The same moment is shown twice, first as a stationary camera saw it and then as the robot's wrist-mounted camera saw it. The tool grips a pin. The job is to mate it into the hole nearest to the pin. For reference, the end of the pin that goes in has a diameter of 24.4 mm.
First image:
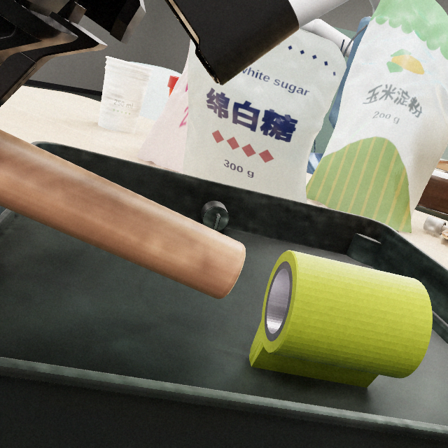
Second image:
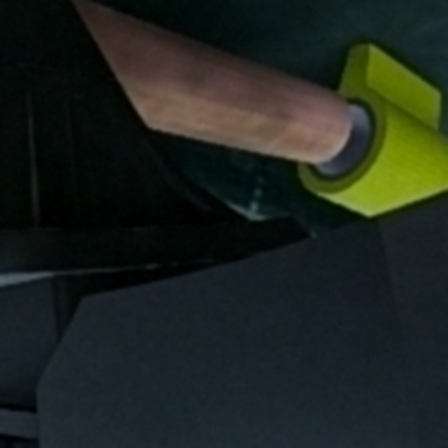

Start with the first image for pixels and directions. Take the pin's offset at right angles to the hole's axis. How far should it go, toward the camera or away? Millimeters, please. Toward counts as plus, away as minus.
+4.4 mm

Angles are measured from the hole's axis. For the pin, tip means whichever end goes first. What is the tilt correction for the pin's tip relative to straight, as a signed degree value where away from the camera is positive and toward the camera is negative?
-3°

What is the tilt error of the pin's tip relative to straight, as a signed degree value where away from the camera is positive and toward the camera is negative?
+3°

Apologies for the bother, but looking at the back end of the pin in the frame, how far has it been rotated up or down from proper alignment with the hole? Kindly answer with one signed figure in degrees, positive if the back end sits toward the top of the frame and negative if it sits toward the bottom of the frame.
+12°

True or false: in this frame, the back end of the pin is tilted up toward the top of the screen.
True

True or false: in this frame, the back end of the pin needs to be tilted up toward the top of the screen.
False

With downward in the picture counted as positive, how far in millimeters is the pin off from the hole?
-7.1 mm

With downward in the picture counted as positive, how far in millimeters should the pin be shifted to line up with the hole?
+7.1 mm
